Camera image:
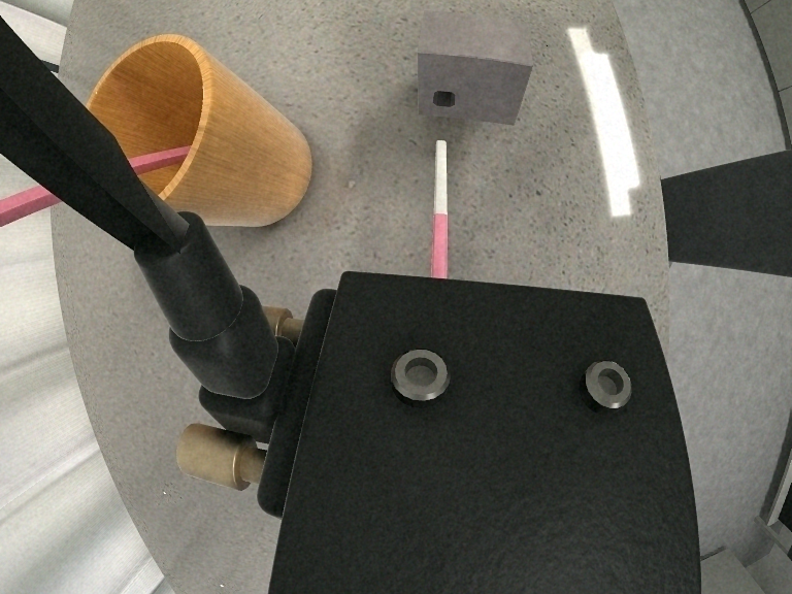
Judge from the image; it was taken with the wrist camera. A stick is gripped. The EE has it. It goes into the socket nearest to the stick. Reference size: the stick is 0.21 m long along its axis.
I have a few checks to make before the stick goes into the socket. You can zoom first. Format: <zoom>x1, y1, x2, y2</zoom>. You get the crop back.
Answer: <zoom>380, 20, 530, 170</zoom>
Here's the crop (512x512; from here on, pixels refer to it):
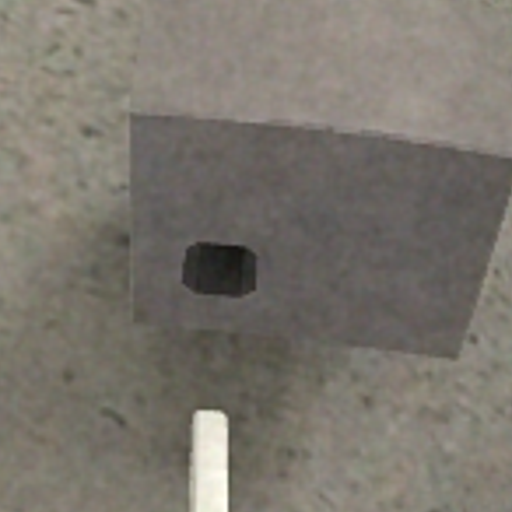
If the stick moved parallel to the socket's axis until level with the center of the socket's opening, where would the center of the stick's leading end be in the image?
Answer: [219, 296]
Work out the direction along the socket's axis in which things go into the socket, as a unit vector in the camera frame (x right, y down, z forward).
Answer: [0.12, -0.96, 0.25]
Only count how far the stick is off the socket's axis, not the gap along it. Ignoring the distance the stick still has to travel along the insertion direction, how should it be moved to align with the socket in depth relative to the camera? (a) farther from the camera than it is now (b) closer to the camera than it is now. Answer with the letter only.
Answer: b
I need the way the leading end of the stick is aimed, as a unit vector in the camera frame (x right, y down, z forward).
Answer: [0.06, -0.97, 0.24]
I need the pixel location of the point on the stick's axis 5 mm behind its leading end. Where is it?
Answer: [209, 445]
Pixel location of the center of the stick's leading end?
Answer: [209, 417]
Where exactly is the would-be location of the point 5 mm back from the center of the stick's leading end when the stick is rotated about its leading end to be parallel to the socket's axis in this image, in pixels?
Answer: [206, 444]
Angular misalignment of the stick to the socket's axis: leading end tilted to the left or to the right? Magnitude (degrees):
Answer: Left, 4 degrees
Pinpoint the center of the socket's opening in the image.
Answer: [219, 270]
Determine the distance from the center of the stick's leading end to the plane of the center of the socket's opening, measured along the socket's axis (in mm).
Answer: 24 mm
